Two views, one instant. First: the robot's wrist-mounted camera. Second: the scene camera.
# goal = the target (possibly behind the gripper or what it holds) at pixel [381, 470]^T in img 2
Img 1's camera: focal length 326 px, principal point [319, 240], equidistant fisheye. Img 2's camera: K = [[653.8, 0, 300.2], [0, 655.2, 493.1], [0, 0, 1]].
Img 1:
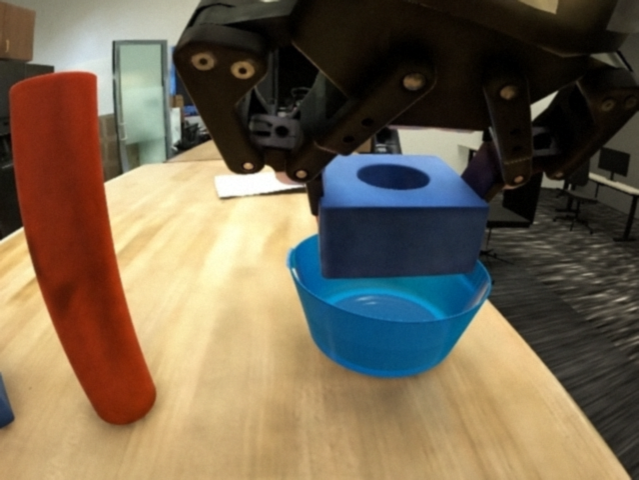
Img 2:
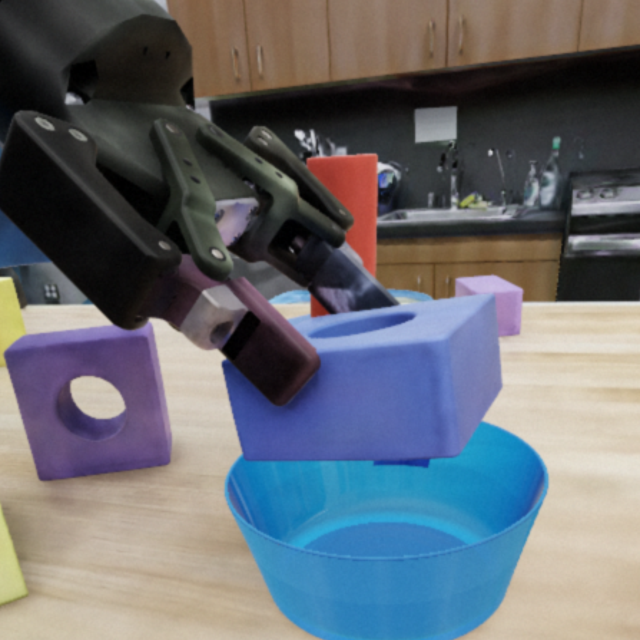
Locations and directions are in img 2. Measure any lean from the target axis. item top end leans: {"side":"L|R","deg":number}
{"side":"L","deg":7.1}
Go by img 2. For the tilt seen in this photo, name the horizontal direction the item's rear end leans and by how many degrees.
Left, 7.1°
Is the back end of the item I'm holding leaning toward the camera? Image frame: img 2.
No.
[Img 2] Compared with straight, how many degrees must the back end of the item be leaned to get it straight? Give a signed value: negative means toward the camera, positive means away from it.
-5.1°
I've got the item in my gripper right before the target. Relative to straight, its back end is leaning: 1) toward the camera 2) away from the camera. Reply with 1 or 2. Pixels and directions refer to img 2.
2
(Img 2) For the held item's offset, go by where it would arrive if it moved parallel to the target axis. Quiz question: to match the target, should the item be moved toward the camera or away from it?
Toward it
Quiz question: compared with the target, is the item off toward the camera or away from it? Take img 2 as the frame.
Away from it
